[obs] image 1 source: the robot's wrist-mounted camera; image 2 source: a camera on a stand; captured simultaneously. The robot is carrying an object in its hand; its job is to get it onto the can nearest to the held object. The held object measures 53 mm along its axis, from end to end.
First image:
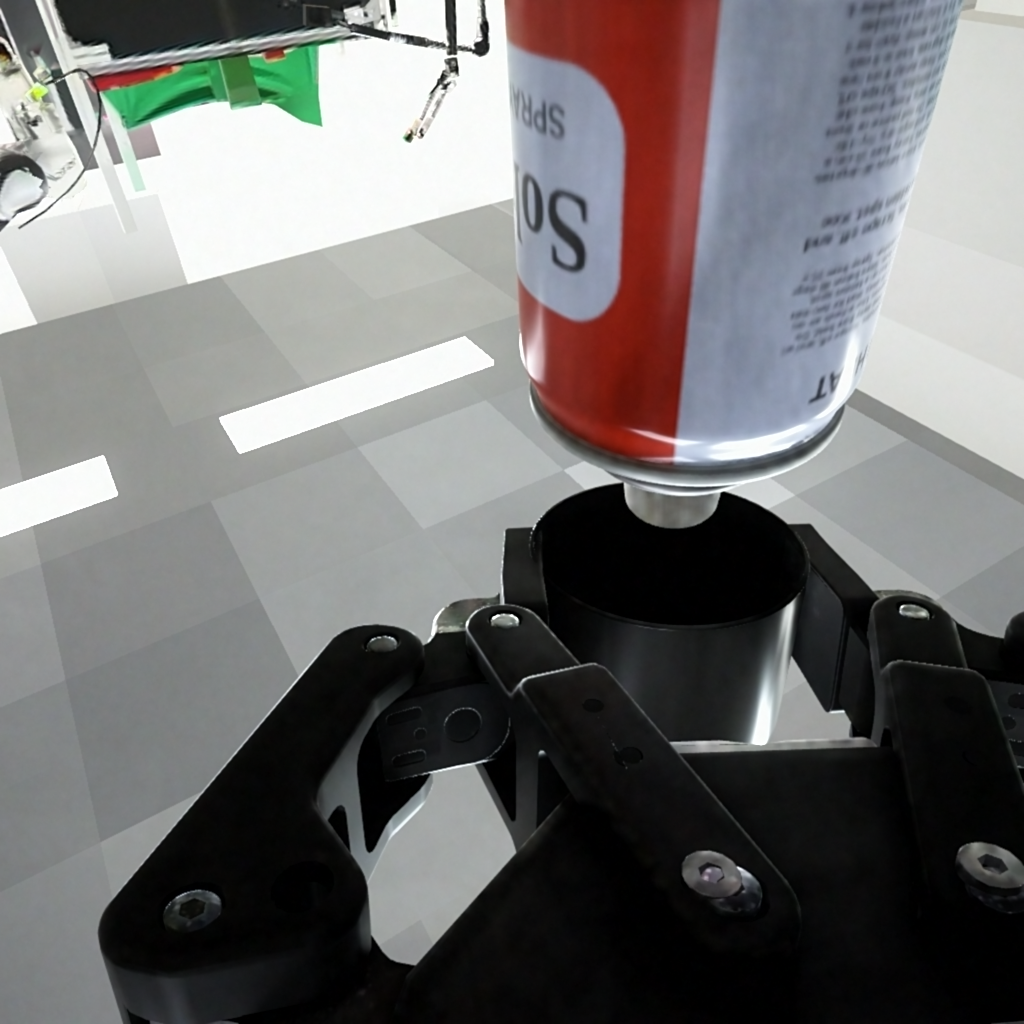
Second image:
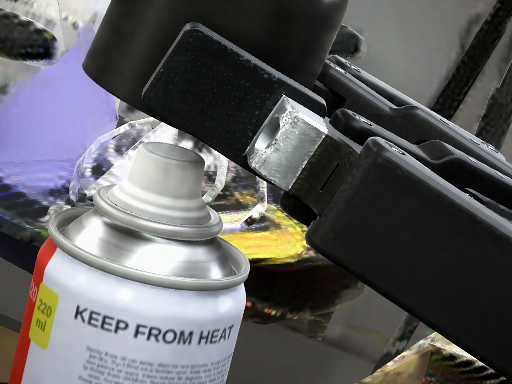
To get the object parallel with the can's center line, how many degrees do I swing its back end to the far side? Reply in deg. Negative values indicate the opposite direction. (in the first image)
11.0

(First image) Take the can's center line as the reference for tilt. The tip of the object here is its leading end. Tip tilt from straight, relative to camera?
11.0° away from the camera.

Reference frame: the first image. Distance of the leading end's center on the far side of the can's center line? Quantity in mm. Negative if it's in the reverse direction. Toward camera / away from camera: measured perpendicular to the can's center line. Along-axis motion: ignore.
0.0

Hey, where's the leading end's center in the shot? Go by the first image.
(666,543)

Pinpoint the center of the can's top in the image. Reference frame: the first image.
(670,500)

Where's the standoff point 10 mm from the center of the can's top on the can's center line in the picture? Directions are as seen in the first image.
(666,540)

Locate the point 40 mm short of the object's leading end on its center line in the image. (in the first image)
(652,699)

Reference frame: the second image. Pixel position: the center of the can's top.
(172,151)

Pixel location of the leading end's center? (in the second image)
(182,109)

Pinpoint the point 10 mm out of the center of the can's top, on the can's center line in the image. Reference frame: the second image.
(181,112)

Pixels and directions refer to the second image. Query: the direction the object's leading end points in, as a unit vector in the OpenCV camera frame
[-0.41, 0.89, 0.20]

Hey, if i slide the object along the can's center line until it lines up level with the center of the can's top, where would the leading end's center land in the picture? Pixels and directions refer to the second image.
(172,151)

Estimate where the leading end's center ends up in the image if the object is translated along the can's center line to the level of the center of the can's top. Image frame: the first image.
(670,500)
